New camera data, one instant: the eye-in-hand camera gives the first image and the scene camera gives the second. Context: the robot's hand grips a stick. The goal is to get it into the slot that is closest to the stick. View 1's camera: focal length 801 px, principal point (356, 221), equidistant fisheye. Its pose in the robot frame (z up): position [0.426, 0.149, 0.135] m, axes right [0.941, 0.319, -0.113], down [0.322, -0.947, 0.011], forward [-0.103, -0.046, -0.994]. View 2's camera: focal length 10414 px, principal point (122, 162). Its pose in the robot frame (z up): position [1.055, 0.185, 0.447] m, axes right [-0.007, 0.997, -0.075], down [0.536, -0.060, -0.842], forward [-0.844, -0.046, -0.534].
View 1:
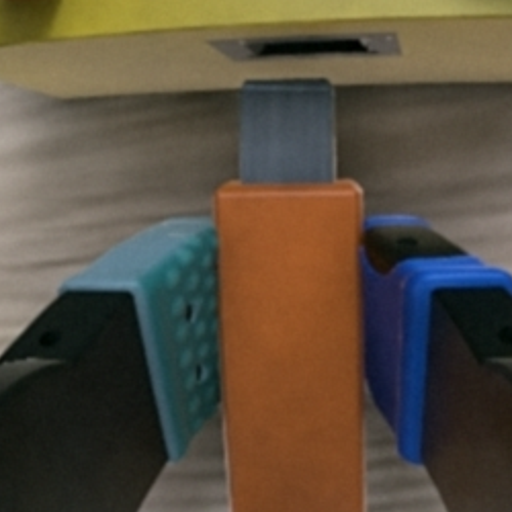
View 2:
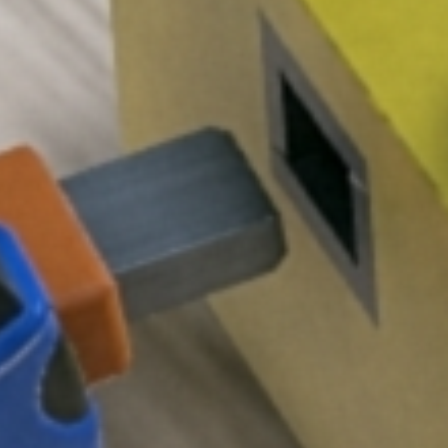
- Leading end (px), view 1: (287, 79)
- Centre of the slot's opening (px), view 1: (308, 47)
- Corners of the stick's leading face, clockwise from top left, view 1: (238, 79), (332, 77), (334, 79), (244, 81)
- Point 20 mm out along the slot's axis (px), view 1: (309, 200)
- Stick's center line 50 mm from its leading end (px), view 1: (296, 430)
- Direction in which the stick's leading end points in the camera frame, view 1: [-0.01, -0.99, -0.14]
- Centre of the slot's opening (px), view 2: (318, 167)
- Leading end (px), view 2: (260, 191)
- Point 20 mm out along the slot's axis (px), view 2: (64, 231)
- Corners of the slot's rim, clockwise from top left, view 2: (282, 76), (349, 172), (355, 260), (288, 163)
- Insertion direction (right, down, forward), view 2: [0.94, -0.23, 0.24]
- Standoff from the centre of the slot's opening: 3.6 mm
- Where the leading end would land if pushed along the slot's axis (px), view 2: (305, 180)
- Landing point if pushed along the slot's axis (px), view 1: (287, 53)
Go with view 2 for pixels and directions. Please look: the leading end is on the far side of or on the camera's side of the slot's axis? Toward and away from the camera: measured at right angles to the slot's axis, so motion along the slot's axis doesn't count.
Far side
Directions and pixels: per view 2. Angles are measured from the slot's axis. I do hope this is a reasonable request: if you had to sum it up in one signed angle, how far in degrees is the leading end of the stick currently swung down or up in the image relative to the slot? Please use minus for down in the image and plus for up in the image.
+6°
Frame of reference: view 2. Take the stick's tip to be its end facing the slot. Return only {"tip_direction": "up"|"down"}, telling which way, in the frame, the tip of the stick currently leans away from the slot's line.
{"tip_direction": "up"}
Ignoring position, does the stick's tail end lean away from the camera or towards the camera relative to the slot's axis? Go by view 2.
Away
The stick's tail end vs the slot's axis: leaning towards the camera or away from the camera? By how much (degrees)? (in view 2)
Away, 5 deg
